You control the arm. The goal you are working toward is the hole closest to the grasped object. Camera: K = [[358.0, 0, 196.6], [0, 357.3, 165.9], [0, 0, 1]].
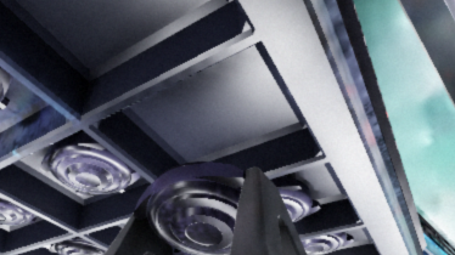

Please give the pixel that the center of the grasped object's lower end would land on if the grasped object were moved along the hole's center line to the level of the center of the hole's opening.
(210, 143)
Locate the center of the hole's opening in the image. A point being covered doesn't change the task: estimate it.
(211, 142)
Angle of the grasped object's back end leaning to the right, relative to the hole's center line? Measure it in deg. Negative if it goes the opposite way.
-7
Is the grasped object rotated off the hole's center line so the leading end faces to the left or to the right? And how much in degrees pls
right, 7 degrees
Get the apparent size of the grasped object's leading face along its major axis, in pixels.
120 px
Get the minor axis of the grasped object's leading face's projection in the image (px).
78 px
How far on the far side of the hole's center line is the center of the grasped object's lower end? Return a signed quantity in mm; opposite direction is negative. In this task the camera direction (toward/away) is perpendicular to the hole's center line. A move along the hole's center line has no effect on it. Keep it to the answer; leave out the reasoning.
0
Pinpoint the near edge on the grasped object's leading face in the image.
(211, 159)
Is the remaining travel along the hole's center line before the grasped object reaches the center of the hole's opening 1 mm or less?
no
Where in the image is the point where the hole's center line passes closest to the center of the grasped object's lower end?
(209, 202)
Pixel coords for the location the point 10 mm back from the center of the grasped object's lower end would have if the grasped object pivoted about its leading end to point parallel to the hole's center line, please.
(208, 230)
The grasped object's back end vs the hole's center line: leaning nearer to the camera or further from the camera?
nearer
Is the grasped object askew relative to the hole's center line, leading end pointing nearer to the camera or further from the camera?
further
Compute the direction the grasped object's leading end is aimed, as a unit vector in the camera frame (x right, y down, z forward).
[0.16, -0.68, 0.72]
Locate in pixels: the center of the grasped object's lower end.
(209, 203)
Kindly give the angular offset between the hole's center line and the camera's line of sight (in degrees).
50 degrees
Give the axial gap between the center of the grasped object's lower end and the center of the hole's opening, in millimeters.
26 mm
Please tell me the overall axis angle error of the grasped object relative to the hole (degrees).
12 degrees
